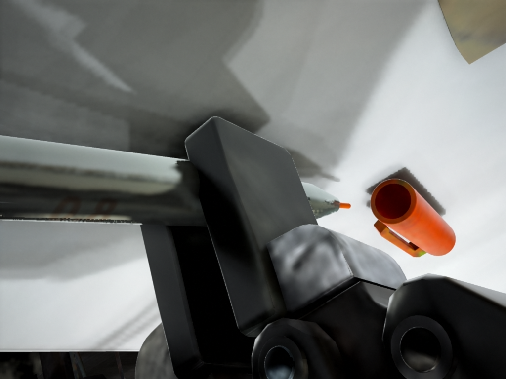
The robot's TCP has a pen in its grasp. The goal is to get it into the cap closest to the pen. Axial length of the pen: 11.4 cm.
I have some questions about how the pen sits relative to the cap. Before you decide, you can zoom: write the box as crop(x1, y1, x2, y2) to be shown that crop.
crop(280, 160, 420, 300)
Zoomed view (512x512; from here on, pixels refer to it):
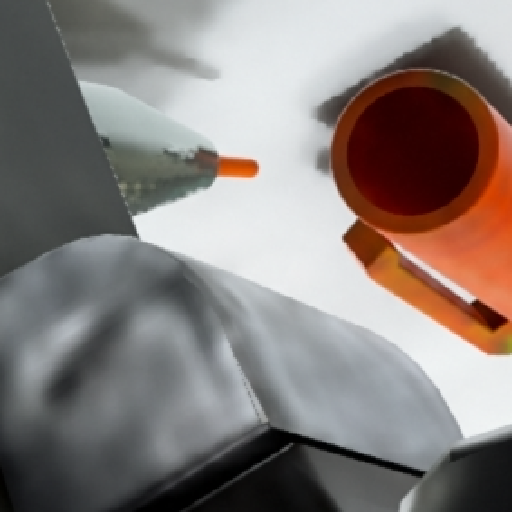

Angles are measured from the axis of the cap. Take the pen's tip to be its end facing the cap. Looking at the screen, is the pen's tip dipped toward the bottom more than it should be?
No

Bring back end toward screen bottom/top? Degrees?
Toward screen top, 9°

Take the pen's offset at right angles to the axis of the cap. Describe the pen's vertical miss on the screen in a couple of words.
Too far down

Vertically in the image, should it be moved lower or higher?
Higher

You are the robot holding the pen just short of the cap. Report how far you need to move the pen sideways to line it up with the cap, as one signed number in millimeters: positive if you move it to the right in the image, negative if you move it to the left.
+7 mm

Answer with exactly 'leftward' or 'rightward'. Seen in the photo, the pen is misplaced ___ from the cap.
leftward

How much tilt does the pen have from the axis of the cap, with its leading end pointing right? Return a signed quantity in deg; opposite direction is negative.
9

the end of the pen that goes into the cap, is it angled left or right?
right
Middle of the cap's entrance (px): x=412, y=150
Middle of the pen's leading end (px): x=249, y=168
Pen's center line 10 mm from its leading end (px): x=176, y=162
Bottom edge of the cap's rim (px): x=416, y=215
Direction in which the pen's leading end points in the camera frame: [0.59, 0.06, 0.80]
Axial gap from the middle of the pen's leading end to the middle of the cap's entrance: 15 mm
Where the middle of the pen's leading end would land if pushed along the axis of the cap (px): x=317, y=212
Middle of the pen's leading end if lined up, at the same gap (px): x=351, y=100
